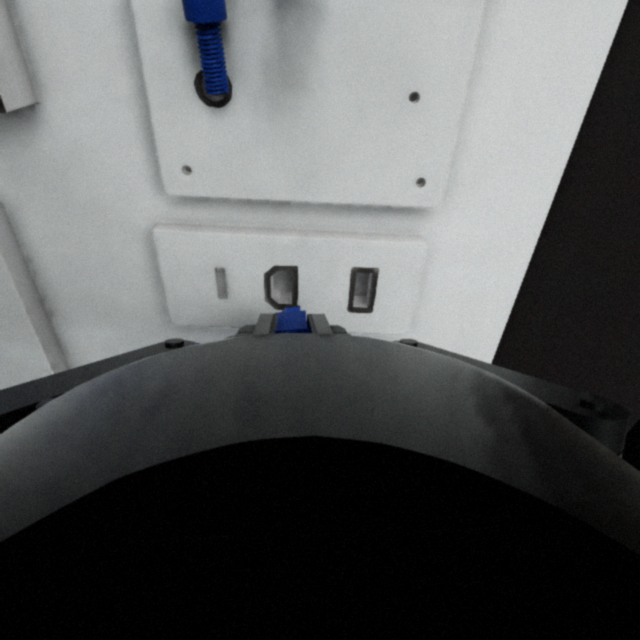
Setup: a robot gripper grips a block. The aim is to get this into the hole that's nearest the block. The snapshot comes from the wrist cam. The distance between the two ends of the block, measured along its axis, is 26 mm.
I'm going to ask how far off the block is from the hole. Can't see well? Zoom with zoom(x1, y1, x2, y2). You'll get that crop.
zoom(250, 250, 370, 370)
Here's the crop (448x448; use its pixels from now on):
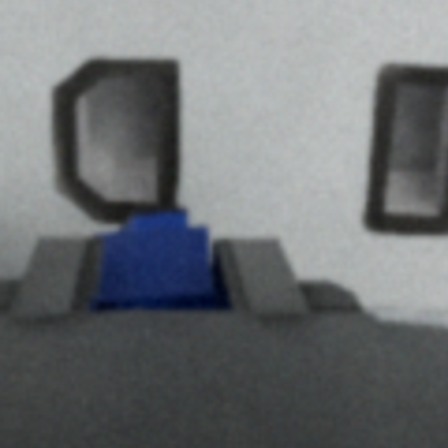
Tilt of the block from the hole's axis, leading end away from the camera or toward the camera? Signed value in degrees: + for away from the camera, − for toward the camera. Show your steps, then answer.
If it were straight, the block would be seen about 37° from end-on
It's seen about 26° from end-on
Its tail end leans 37 - 26 = 11° toward the camera, so its leading end points away from the camera
So: 11
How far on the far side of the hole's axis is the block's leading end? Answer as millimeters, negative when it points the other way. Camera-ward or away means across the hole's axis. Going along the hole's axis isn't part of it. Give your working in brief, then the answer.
Leading end at (158,275), hole at (117,142)
Gap along the axis ≈ 21.0 mm
Pushed straight in, it lands at (169,174)
Its miss has a component of 24.5 px away from the camera
Scale that way ≈ 6.84 px/mm
Offset = 24.5 / 6.84 = 3.6 mm
So: 3.6
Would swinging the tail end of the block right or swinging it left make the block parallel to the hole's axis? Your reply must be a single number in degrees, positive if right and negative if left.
-3
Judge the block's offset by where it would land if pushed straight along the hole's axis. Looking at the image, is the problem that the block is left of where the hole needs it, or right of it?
It's right of it.
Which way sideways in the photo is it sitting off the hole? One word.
right
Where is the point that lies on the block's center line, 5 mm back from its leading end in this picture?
(158,295)
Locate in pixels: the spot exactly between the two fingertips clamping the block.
(159,350)
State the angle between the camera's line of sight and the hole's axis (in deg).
32°
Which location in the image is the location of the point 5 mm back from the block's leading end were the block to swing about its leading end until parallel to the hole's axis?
(154,302)
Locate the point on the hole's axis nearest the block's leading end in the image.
(100,241)
